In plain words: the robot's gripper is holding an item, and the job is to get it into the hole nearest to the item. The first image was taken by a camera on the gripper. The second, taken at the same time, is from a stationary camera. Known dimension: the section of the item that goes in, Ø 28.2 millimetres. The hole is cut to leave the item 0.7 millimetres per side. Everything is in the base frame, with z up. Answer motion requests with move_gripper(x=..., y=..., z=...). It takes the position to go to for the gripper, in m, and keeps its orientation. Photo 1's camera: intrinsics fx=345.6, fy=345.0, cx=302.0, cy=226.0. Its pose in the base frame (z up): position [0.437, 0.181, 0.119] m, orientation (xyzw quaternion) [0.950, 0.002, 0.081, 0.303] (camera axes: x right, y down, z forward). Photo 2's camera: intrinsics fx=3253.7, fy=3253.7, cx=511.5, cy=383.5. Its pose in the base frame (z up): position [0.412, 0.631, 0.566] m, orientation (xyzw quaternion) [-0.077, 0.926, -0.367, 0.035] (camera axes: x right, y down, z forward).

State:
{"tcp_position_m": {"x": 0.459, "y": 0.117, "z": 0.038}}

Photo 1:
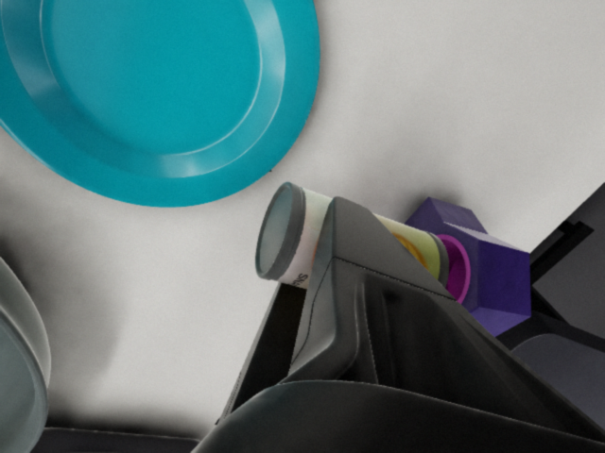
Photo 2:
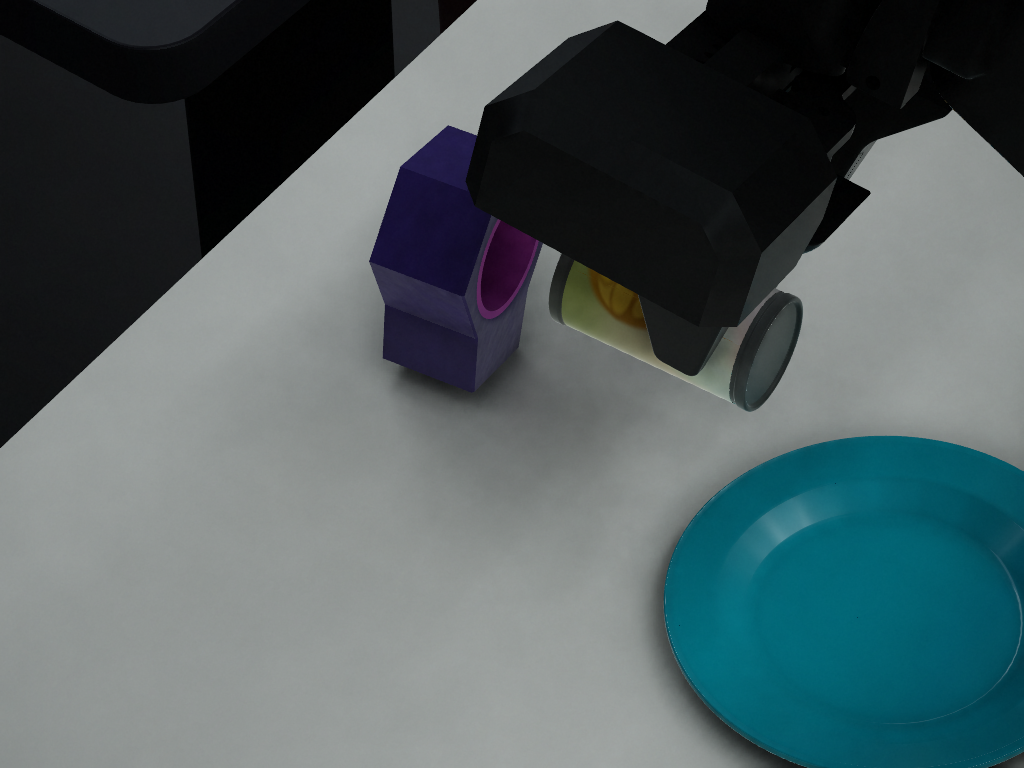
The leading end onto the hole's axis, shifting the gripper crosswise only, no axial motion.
move_gripper(x=0.456, y=0.108, z=0.024)
